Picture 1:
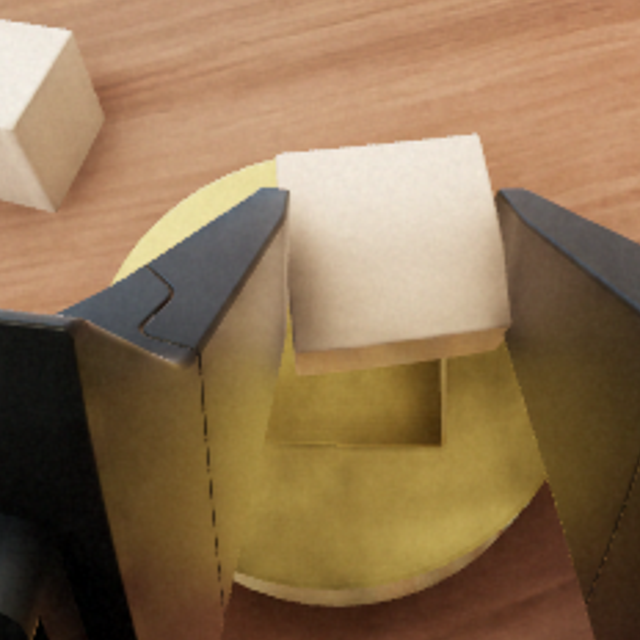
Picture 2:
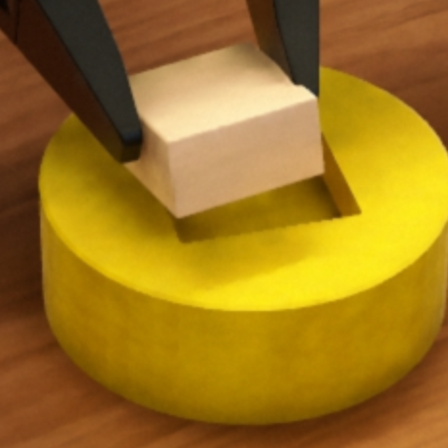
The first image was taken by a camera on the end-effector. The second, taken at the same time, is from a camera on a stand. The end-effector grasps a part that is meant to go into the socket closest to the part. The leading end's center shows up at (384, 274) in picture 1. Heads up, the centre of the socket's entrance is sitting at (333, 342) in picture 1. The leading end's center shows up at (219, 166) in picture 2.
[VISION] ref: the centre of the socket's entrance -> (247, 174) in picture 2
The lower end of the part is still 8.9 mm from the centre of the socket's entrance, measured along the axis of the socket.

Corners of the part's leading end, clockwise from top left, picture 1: (278, 197), (461, 178), (496, 351), (296, 377)
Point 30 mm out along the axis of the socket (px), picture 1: (324, 243)
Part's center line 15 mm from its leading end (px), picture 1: (393, 239)
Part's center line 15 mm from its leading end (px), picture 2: (209, 90)
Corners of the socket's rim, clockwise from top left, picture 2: (135, 135), (309, 108), (363, 214), (180, 244)
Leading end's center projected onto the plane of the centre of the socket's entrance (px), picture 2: (218, 205)
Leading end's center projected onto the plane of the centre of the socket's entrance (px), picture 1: (383, 301)

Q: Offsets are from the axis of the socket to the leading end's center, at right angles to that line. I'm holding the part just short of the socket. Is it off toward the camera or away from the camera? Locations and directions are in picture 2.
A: It's off toward the camera.

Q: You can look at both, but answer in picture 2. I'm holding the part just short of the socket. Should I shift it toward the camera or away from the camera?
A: I should shift it away from the camera.

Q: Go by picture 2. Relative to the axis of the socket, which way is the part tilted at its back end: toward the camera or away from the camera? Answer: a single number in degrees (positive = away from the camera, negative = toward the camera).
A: 9.3

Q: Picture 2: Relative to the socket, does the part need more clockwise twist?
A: Yes.

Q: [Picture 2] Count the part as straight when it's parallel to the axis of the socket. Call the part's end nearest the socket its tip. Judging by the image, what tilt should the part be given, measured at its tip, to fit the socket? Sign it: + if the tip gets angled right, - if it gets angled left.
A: -6.7°

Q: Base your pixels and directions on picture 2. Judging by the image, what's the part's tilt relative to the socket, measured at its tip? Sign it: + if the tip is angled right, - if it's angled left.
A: 6.7°

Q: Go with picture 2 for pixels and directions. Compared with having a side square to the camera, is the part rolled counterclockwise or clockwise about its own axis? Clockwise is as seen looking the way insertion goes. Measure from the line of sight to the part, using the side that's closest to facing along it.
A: Counterclockwise

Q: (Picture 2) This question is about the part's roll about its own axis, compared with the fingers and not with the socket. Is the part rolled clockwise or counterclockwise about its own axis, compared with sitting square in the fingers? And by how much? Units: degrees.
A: Counterclockwise, 7.3°

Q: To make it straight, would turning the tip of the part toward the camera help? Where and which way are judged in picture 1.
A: Yes
